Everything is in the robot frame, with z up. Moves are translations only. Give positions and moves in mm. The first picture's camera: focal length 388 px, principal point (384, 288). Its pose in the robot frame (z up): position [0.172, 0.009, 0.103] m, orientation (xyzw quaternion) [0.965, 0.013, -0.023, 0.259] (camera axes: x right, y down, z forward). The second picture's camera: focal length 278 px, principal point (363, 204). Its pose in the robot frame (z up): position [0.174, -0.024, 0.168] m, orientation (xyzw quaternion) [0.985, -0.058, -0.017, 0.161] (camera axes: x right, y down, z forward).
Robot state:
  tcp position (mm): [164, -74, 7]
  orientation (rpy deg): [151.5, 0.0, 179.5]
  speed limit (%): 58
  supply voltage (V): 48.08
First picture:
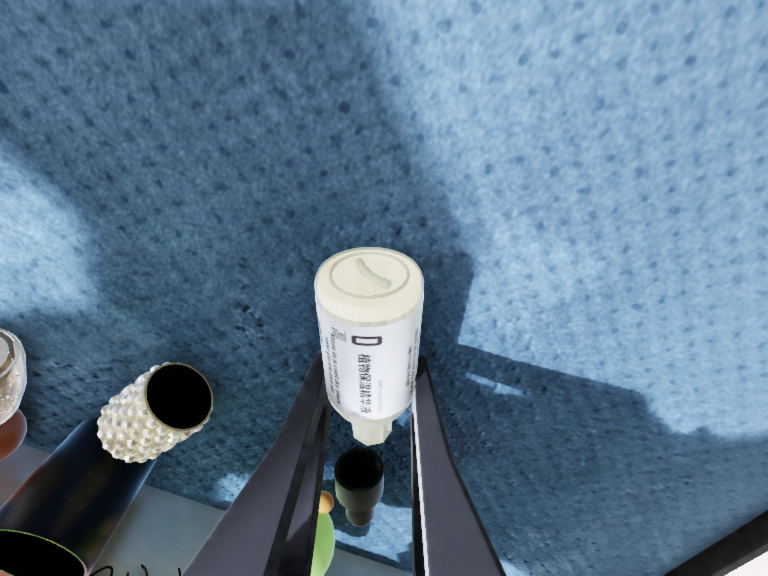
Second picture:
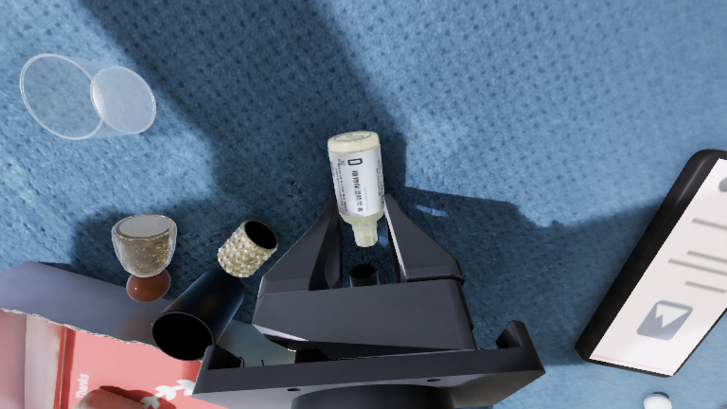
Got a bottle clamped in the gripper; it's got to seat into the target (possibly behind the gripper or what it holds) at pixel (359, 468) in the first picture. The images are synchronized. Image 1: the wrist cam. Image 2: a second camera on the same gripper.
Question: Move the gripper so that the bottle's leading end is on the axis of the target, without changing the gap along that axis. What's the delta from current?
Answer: [-4, 0, 2]

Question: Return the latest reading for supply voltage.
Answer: 48.08 V
